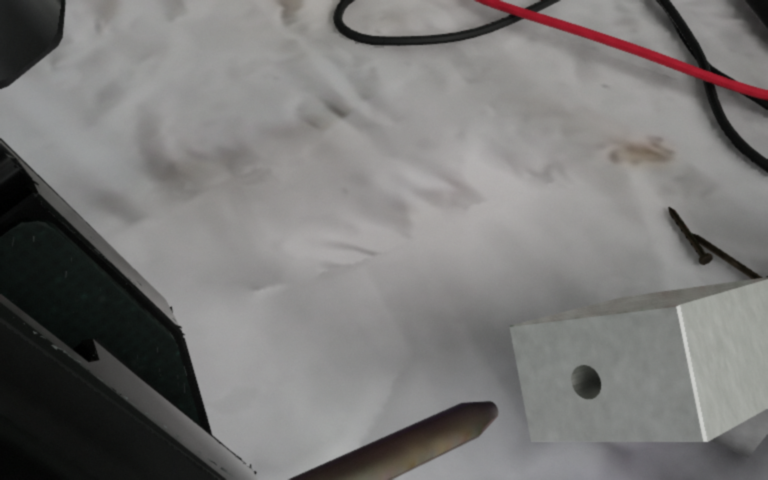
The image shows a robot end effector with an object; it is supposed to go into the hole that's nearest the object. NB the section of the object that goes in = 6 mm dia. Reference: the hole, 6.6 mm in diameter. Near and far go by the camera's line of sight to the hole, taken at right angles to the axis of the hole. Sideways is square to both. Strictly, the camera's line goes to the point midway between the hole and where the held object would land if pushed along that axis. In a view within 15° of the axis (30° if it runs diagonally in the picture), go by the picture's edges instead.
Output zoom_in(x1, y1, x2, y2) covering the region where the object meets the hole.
zoom_in(310, 110, 680, 480)
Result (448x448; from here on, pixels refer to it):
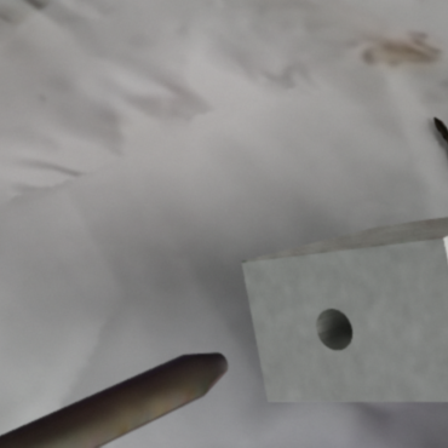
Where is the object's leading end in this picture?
(219, 363)
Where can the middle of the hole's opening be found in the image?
(334, 329)
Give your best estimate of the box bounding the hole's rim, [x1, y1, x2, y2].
[316, 308, 352, 350]
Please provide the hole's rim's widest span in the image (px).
43 px
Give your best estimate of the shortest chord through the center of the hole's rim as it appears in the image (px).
34 px
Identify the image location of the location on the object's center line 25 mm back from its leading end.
(80, 427)
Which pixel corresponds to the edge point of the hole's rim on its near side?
(350, 323)
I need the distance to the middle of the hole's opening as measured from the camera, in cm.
17.0 cm
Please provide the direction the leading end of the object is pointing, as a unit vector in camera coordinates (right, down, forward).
[0.74, -0.18, 0.65]
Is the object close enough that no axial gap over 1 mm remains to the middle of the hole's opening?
No
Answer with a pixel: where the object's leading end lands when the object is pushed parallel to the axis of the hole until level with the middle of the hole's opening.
(349, 316)
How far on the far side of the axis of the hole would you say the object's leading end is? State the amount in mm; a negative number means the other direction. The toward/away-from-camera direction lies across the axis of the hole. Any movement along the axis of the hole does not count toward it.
-3.7
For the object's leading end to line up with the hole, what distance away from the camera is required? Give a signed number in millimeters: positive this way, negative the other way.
3.7
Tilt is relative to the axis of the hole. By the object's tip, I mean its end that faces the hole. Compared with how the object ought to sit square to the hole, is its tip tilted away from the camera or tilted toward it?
Toward it
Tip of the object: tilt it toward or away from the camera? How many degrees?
Away, 5.2°
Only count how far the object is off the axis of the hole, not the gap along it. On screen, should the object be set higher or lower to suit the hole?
lower
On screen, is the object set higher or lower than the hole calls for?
higher
